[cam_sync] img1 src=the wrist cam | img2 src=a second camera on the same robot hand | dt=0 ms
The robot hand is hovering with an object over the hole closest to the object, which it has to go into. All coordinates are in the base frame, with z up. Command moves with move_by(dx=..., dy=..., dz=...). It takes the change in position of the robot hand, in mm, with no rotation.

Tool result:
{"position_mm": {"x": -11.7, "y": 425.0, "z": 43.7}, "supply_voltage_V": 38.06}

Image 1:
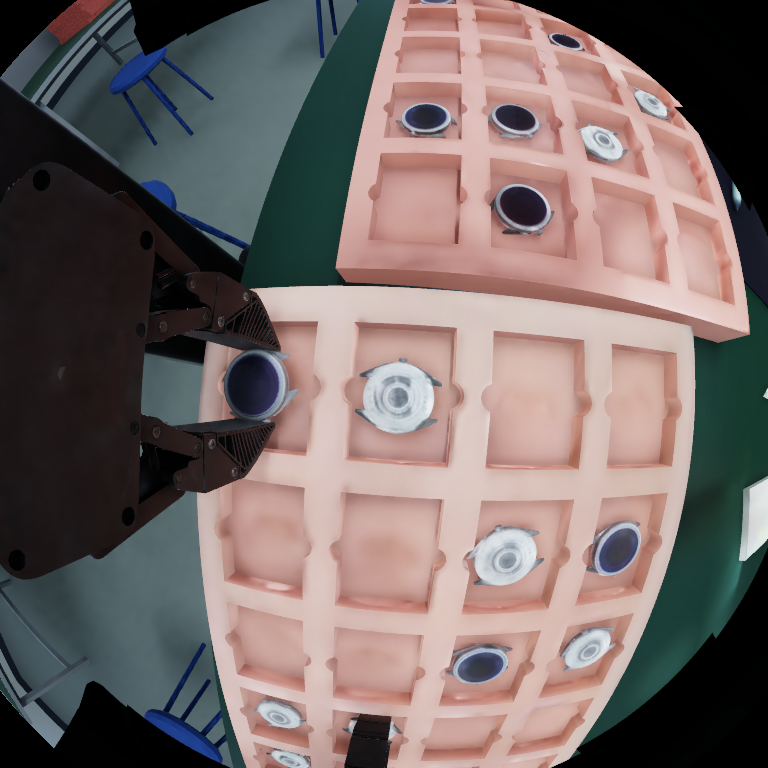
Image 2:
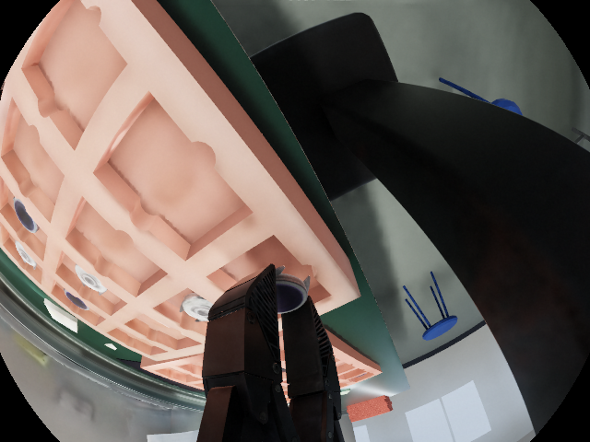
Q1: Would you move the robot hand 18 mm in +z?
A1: move_by(dx=0.0, dy=0.0, dz=18.0)
